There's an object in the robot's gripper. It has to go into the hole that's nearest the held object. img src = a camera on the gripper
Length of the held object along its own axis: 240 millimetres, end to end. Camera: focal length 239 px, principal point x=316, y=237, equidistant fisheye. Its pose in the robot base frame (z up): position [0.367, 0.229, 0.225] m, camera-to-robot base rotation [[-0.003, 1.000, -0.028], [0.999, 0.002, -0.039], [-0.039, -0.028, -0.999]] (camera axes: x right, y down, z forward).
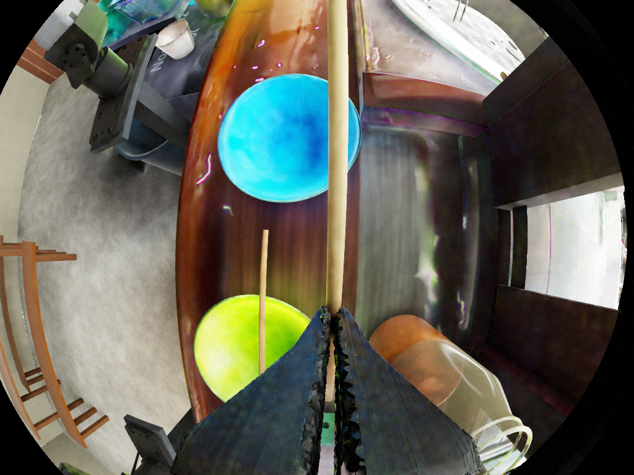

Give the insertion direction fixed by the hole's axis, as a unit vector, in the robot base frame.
[0.88, -0.03, -0.47]

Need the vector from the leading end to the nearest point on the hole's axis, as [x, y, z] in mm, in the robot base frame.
[-1.3, 1.1, -2.6]

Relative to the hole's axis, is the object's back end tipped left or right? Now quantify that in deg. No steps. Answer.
Left, 1 degree

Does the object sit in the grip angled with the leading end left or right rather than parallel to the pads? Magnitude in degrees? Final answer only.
0 degrees

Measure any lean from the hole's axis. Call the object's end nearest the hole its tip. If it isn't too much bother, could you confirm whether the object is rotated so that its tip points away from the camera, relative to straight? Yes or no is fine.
Yes

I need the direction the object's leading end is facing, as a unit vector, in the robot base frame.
[0.81, 0.00, -0.58]

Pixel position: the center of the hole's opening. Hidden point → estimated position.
x=325, y=425

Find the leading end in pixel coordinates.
x=328, y=397

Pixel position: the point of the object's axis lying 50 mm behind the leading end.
x=329, y=374

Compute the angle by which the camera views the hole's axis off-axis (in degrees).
19 degrees

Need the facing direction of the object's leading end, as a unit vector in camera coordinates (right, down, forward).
[0.02, 0.83, 0.56]

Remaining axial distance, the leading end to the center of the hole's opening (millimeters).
Can't tell exactly at this size: roughly 65 to 93 mm. A closer look would settle it.

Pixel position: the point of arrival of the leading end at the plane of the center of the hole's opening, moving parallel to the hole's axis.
x=324, y=427

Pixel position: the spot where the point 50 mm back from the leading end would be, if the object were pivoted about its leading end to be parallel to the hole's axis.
x=331, y=364

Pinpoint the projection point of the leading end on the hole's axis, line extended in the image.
x=329, y=394
